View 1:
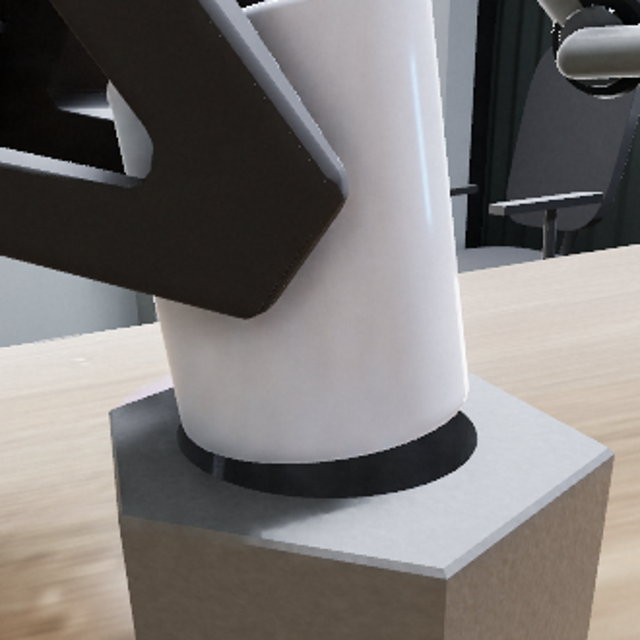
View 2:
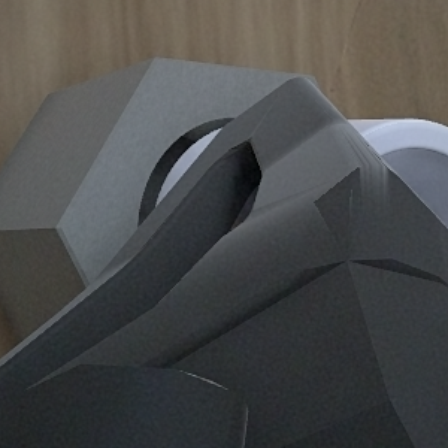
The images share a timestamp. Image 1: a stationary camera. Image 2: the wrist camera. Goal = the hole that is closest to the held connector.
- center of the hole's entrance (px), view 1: (316, 425)
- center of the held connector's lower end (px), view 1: (316, 408)
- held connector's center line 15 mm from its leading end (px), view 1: (297, 290)
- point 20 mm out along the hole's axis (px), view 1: (312, 266)
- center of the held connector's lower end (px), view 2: (249, 229)
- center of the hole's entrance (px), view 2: (239, 229)
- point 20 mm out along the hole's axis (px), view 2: (315, 227)
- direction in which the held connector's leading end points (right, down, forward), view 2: [-0.50, 0.04, 0.87]
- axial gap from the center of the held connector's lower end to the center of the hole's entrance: 0.002 m
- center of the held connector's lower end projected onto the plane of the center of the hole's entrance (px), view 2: (241, 229)
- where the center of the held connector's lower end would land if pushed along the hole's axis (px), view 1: (316, 425)
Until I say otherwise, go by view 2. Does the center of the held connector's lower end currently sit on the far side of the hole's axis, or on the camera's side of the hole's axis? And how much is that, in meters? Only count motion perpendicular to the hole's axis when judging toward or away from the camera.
0.000 m
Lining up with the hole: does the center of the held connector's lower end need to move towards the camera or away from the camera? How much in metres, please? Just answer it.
0.000 m
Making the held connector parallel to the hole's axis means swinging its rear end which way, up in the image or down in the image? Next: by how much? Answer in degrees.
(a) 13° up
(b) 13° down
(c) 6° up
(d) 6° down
c
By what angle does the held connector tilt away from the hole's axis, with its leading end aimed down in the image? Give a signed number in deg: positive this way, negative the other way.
-6
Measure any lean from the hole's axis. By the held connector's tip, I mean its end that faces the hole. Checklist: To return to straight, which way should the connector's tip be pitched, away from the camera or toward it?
The tip should be pitched 5° toward the camera.
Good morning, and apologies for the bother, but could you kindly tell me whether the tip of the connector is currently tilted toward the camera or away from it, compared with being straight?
Away
